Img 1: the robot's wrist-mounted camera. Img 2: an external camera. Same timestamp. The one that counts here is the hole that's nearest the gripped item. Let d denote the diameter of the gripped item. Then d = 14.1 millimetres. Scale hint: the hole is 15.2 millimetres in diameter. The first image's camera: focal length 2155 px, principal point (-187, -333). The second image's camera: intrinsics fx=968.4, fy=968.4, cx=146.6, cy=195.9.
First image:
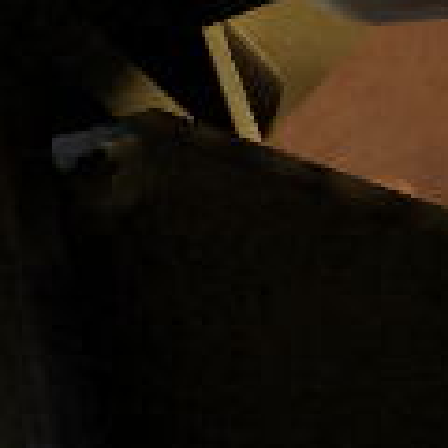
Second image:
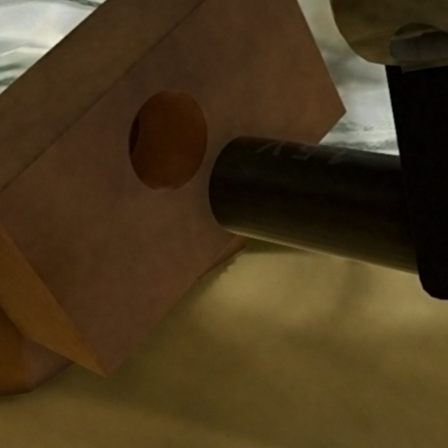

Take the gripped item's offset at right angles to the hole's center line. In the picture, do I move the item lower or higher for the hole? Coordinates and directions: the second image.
Move it higher in the picture.

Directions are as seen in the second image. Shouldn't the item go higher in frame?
Yes

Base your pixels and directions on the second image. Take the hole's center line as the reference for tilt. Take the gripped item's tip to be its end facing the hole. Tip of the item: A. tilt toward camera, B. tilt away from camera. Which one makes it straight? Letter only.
B

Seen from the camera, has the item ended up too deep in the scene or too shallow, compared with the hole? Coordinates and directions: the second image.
Too deep

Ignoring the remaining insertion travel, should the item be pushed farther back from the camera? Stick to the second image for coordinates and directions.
No.

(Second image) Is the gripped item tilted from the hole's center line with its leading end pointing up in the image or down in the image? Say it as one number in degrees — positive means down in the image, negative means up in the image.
1

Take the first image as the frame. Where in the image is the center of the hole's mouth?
(340, 244)

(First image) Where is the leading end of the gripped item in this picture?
(233, 143)

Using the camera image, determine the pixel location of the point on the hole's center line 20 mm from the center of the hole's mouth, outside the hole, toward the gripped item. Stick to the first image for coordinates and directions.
(200, 66)

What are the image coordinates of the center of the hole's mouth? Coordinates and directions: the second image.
(169, 141)

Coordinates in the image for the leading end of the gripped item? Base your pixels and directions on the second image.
(232, 182)

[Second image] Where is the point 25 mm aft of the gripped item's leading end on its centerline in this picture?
(382, 209)

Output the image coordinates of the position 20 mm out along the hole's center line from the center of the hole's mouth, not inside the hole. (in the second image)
(264, 158)

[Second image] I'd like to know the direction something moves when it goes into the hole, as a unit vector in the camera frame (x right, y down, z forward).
[-0.62, -0.16, 0.77]

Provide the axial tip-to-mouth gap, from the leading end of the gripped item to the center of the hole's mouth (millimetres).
10.0 mm

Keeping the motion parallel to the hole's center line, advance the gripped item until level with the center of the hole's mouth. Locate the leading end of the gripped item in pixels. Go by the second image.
(187, 172)

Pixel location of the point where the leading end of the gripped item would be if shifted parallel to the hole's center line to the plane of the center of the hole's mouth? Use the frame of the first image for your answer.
(300, 228)
